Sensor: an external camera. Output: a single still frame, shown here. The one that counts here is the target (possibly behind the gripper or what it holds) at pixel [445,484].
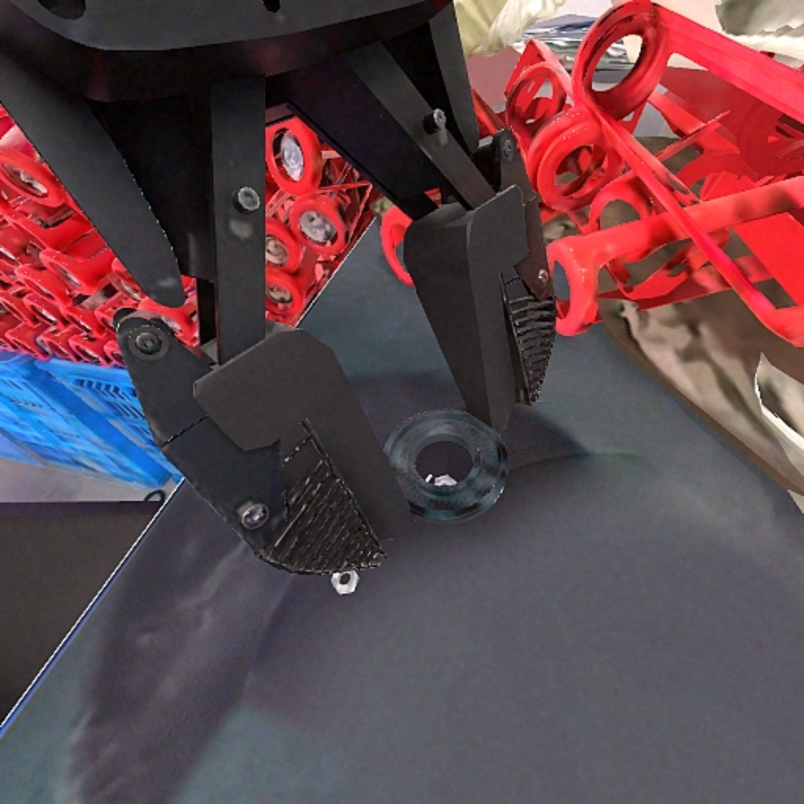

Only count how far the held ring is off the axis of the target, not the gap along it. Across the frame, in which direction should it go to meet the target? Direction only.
right
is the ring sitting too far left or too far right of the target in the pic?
too far left
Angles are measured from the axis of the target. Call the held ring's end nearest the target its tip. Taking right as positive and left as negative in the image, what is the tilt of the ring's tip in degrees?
4°
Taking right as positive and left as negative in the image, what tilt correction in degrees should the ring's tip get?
-4°
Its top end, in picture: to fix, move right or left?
right
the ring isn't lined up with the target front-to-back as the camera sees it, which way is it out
back, away from the camera
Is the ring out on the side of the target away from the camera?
Yes
